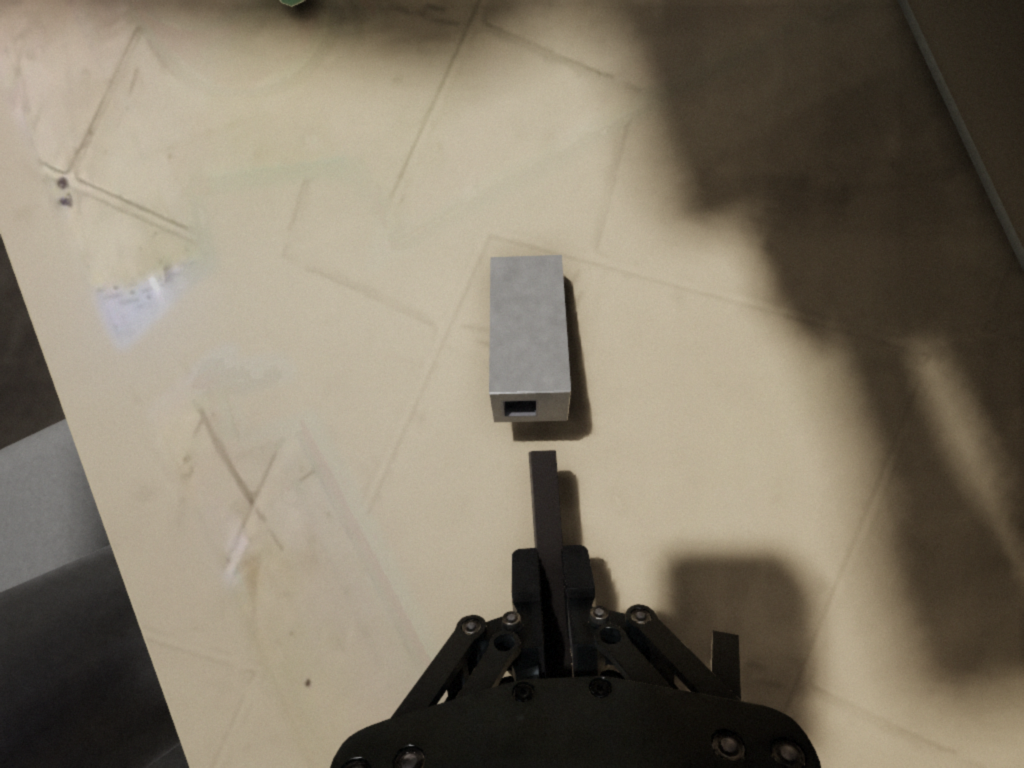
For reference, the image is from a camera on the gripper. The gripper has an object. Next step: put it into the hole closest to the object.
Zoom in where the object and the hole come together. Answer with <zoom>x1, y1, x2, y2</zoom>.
<zoom>460, 370, 660, 570</zoom>
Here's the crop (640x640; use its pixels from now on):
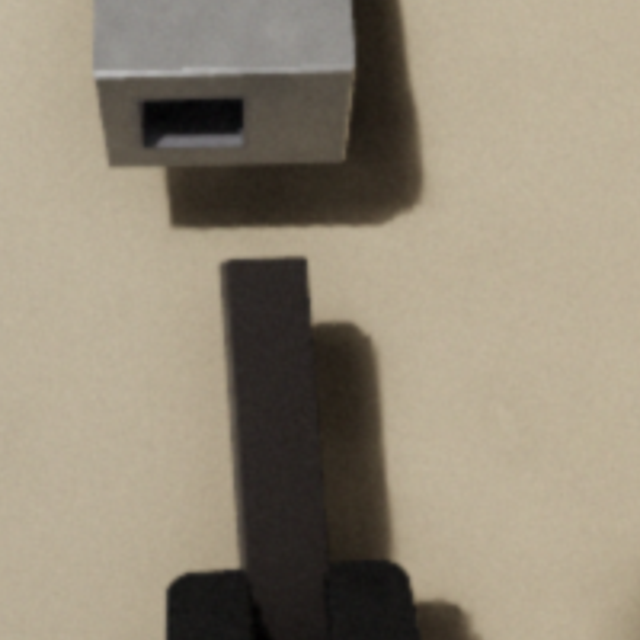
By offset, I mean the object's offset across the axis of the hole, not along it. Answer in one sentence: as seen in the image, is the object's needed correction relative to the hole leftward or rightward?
Its needed correction is leftward.
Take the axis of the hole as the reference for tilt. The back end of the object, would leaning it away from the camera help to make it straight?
No
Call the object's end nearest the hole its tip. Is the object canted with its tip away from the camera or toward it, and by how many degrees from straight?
Tip toward the camera, 21°
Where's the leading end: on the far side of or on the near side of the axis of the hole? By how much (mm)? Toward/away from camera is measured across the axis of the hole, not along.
Far side, 6.4 mm
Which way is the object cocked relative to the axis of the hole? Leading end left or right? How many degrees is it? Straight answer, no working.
Left, 1°
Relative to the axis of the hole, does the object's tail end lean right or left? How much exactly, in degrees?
Right, 1°
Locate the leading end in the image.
(261, 258)
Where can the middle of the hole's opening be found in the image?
(191, 123)
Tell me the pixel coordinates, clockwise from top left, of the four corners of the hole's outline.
(137, 100), (242, 98), (243, 145), (143, 148)
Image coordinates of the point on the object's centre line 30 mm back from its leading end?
(279, 578)
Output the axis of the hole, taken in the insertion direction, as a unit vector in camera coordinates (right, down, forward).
[-0.01, -0.88, 0.48]
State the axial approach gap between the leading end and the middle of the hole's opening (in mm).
11.5 mm
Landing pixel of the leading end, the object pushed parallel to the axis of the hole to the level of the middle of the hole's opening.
(257, 150)
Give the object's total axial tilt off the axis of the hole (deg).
21°
